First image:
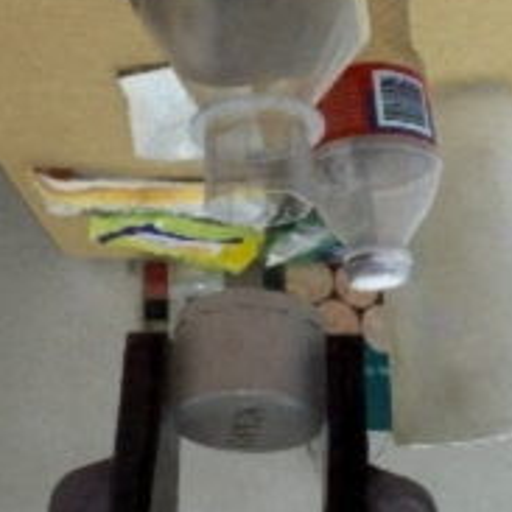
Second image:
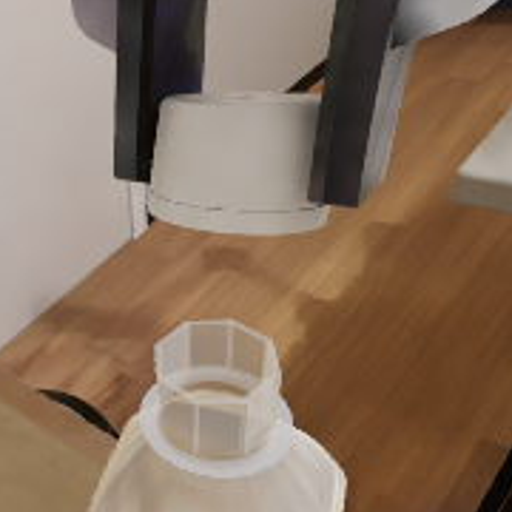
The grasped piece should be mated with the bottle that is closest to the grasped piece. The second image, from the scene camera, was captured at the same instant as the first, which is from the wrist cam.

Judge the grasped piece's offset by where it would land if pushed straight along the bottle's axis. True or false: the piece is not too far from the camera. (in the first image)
True

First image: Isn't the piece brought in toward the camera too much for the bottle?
Yes

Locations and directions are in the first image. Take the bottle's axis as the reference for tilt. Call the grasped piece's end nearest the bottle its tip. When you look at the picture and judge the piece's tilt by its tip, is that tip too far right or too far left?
The tip is too far right.

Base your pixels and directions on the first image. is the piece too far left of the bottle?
yes

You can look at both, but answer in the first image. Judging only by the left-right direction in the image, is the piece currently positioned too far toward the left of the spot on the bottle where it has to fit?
Yes

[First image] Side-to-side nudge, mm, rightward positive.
2.2 mm

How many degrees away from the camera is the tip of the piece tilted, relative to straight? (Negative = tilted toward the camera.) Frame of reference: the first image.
20°

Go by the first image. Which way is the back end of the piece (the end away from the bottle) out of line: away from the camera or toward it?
Toward it
